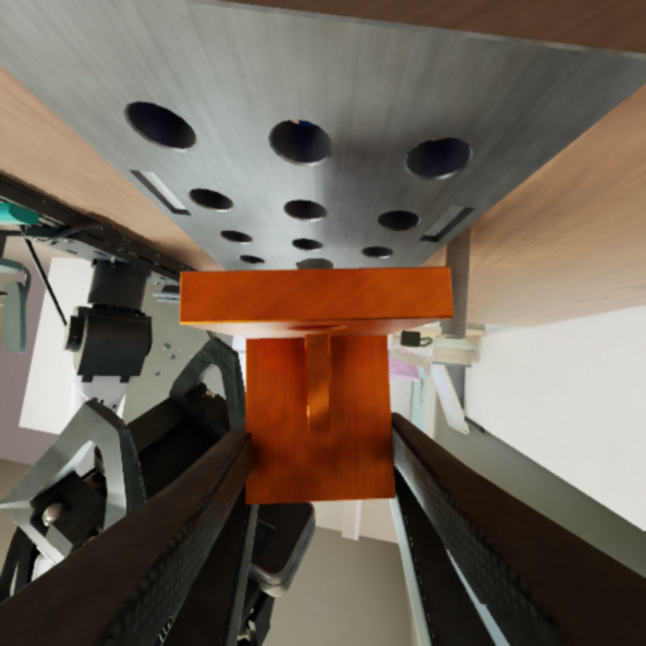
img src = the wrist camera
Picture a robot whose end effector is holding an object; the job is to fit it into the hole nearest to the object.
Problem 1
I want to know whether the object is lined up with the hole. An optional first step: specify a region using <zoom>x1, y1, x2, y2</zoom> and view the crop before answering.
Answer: <zoom>180, 150, 440, 410</zoom>
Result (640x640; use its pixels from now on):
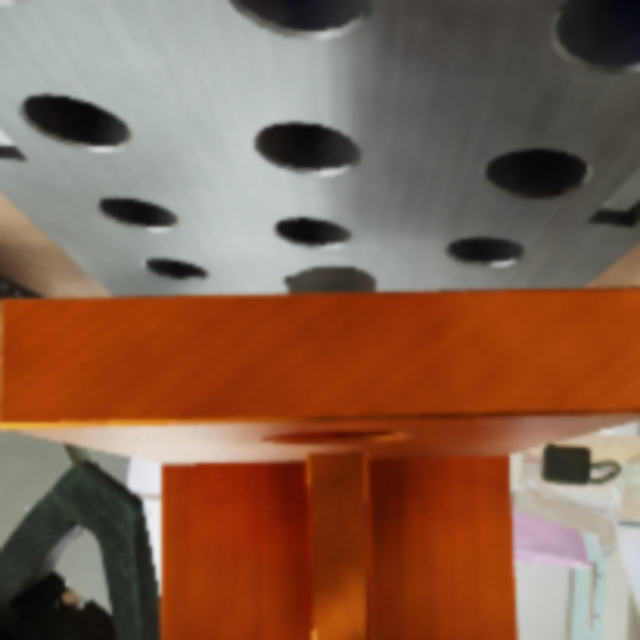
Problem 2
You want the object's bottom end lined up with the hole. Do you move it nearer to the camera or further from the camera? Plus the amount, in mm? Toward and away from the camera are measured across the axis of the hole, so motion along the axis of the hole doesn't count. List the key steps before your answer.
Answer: Leading end at (331, 278), hole at (308, 150)
Gap along the axis ≈ 11.4 mm
Pushed straight in, it lands at (342, 180)
Its miss has a component of 25.5 px further from the camera
Scale that way ≈ 4.16 px/mm
Offset = 25.5 / 4.16 = 6.1 mm
=> Nearer, 6.1 mm
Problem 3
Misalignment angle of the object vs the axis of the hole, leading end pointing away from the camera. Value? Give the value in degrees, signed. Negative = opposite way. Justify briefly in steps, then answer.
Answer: If it were straight, the object would be seen about 73° from end-on
It's seen about 72° from end-on
Its back end leans 73 - 72 = 1° nearer to the camera, so its leading end points further from the camera
=> 1
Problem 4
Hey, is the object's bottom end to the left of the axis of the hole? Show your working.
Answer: Leading end at (331, 278), hole at (308, 150)
Gap along the axis ≈ 11.4 mm
Pushed straight in, it lands at (342, 180)
Its miss has a component of 37.1 px to the right
Scale that way ≈ 9.21 px/mm
Offset = 37.1 / 9.21 = 4.0 mm
=> No
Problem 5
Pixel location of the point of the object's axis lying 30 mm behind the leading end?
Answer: (338, 550)
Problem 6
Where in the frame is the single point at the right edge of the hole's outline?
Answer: (358, 157)
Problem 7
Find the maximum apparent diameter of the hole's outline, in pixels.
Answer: 101 px
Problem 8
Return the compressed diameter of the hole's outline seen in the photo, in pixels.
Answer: 47 px
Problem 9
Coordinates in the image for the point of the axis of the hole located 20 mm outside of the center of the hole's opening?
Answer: (287, 338)
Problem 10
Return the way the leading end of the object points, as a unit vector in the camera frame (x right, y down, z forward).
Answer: [-0.03, -0.99, 0.10]
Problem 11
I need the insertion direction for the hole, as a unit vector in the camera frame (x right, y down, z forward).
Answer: [0.10, -0.99, 0.10]
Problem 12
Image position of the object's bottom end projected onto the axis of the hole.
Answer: (296, 256)
